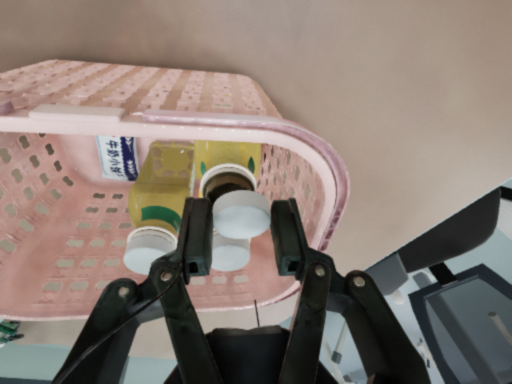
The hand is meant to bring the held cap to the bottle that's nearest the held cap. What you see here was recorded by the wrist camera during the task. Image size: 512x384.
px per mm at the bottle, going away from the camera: 1.1
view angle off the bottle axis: 42°
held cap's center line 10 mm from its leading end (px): (242, 220)
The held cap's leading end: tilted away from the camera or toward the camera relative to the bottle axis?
toward
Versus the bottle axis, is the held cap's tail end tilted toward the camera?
no
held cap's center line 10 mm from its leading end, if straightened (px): (242, 219)
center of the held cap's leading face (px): (241, 208)
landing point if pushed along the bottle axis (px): (240, 200)
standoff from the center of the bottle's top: 8.5 mm
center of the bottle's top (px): (229, 201)
